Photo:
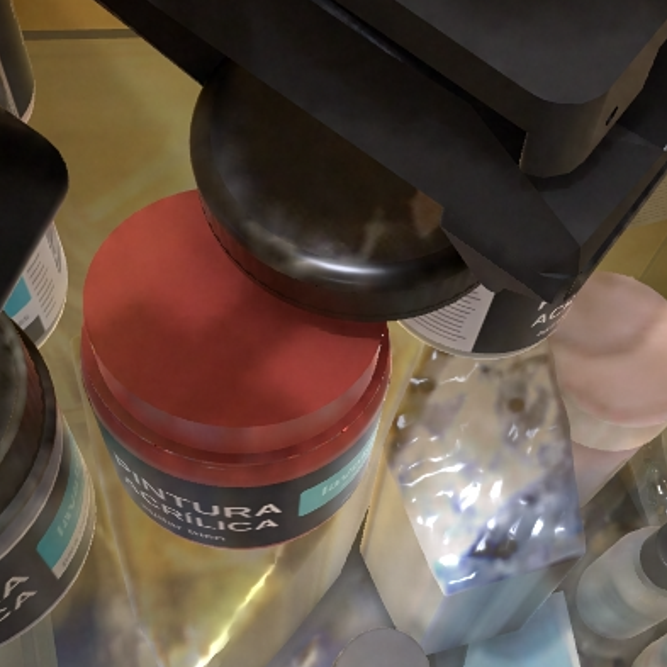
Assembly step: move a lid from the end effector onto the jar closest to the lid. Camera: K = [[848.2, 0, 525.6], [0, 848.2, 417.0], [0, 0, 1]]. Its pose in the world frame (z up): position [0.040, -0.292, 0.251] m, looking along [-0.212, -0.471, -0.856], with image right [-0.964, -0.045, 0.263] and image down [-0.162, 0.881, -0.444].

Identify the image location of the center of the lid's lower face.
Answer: [366, 178]
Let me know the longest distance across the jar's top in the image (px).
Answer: 306
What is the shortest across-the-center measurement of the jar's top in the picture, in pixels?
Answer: 241
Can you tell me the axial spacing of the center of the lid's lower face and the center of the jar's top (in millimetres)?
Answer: 16
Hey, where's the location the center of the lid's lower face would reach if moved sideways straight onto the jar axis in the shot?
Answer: [239, 253]
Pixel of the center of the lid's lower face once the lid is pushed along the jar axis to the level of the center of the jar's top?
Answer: [360, 224]
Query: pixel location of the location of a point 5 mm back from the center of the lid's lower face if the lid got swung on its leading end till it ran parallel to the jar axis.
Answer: [369, 162]
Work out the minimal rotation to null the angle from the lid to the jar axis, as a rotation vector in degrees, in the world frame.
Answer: [7, -5, 0]
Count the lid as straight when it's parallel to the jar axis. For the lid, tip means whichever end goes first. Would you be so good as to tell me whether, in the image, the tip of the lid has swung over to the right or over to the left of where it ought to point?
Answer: It has swung 5° over to the right.
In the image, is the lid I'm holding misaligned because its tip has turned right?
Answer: Yes
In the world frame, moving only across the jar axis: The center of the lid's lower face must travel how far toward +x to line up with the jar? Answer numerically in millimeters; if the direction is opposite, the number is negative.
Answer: 21
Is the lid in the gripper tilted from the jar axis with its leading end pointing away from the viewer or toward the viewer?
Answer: away
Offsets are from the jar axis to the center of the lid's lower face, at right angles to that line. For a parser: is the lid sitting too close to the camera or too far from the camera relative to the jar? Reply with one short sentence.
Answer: It is too far from the camera.
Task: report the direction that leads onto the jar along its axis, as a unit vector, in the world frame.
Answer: [0.00, 0.00, -1.00]
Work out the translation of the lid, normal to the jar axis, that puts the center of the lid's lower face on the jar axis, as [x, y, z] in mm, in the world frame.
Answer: [21.5, 26.1, 0.0]
